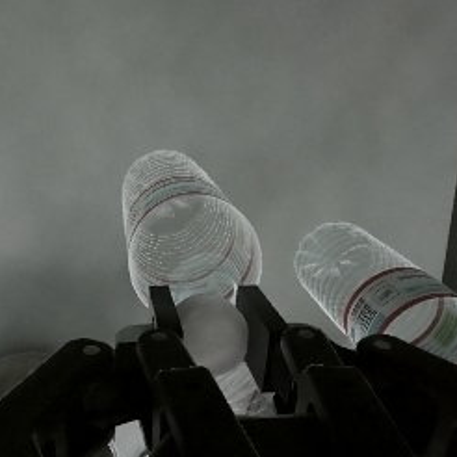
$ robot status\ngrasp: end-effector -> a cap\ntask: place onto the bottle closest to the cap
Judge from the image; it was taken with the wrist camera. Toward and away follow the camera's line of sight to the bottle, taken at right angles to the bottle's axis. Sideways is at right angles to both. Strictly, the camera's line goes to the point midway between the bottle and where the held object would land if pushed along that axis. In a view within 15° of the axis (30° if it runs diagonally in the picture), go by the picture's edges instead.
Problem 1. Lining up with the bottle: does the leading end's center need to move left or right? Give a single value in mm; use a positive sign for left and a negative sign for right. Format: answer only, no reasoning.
-6.5

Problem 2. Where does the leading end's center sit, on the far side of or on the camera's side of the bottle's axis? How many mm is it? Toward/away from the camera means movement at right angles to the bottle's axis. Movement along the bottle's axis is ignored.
3.3 mm to the camera's side

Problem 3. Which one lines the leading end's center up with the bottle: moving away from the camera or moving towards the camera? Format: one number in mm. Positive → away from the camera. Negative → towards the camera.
+3.3

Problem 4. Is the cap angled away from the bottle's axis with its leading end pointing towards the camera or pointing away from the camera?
away

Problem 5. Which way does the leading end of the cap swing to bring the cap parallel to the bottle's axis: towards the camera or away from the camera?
towards

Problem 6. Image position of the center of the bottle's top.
(209, 297)

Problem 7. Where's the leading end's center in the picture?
(204, 330)

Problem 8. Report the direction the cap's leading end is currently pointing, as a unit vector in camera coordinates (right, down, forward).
[-0.07, -0.24, 0.97]

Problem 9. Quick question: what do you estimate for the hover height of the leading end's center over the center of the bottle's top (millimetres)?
26.6

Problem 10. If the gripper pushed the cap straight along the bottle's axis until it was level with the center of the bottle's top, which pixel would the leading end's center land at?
(191, 296)
